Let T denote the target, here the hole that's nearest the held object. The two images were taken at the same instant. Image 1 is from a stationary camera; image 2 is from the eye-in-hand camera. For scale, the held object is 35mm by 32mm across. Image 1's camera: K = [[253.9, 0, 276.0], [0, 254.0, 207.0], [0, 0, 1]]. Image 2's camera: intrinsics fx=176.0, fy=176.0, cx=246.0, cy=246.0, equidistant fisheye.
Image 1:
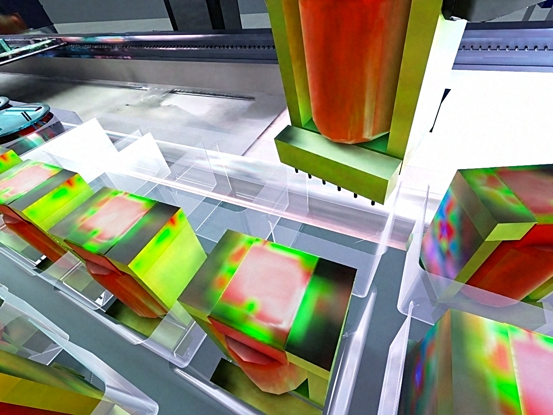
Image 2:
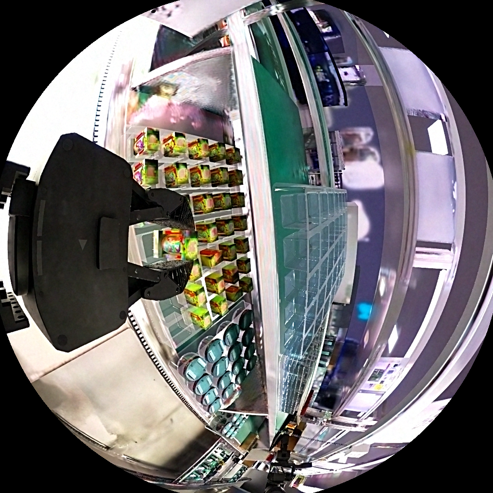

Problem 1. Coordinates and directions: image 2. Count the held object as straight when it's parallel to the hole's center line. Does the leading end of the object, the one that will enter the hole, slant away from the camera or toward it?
toward
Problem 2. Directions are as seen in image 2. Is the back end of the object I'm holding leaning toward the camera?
No.
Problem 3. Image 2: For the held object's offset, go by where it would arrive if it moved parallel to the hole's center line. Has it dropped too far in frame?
No
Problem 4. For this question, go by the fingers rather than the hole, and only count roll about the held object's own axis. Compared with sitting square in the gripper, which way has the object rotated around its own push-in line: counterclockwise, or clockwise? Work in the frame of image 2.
It has rotated counterclockwise, by 2 degrees.
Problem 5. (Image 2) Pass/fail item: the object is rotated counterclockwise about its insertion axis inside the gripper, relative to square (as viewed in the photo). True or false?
True
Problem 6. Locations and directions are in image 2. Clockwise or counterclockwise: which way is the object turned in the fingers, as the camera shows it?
counterclockwise
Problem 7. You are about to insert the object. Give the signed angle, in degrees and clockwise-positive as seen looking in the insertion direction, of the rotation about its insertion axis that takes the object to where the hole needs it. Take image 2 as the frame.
-14°
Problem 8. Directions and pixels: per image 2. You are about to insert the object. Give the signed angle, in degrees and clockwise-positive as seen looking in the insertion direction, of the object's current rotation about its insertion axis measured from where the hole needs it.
+14°
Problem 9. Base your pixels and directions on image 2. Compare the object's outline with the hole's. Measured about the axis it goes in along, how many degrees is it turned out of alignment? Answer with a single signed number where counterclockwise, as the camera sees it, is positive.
-14 degrees
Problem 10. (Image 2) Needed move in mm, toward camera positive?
-2.9 mm
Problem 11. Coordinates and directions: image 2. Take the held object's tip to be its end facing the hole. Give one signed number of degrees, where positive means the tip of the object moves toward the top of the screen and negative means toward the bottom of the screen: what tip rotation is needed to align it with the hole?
2
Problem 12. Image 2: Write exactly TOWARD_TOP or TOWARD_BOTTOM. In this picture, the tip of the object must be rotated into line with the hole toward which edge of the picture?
TOWARD_TOP
